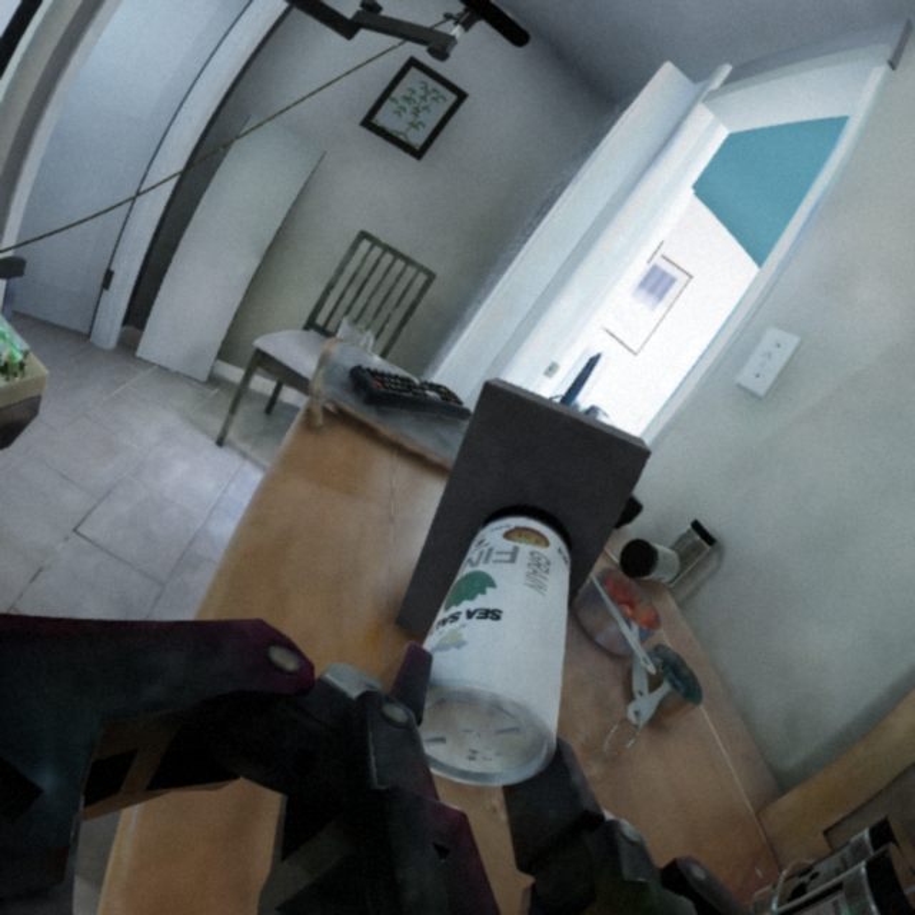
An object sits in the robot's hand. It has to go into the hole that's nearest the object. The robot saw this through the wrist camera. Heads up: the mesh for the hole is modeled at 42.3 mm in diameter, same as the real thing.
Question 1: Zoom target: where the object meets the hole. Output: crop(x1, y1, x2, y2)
crop(370, 470, 710, 810)
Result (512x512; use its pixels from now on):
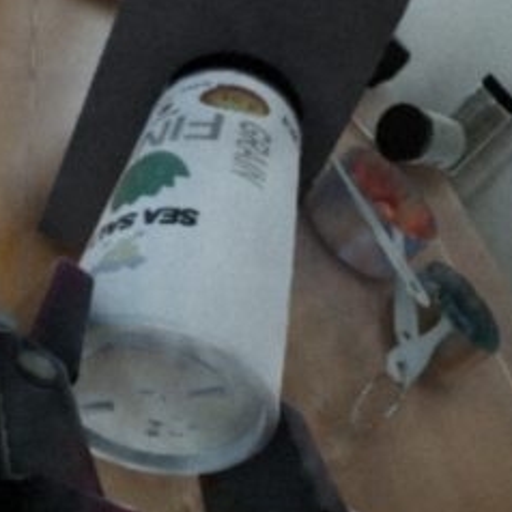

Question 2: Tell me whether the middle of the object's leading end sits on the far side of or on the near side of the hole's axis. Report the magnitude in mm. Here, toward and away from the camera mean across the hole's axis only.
0.6 mm to the near side

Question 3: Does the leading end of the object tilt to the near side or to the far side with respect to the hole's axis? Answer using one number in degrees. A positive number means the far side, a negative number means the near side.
-4

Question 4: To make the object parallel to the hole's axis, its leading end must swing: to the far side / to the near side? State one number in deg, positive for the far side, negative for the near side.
+4

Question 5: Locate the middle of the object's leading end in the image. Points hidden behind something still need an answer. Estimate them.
(224,137)

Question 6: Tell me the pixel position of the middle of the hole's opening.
(229,122)

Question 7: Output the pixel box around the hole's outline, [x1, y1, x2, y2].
[156, 51, 303, 187]

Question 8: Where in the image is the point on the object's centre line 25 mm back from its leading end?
(210,189)

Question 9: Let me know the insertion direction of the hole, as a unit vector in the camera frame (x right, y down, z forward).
[0.26, -0.22, 0.94]

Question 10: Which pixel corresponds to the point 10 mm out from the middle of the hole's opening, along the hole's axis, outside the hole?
(224,137)

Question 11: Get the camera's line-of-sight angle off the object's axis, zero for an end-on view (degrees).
31

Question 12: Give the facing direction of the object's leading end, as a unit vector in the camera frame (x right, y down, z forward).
[0.24, -0.29, 0.93]

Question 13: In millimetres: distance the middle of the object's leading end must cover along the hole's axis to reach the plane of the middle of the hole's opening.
11.1 mm

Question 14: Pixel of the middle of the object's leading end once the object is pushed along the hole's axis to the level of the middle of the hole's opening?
(229,120)

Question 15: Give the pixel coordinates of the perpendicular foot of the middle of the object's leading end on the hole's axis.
(223,139)
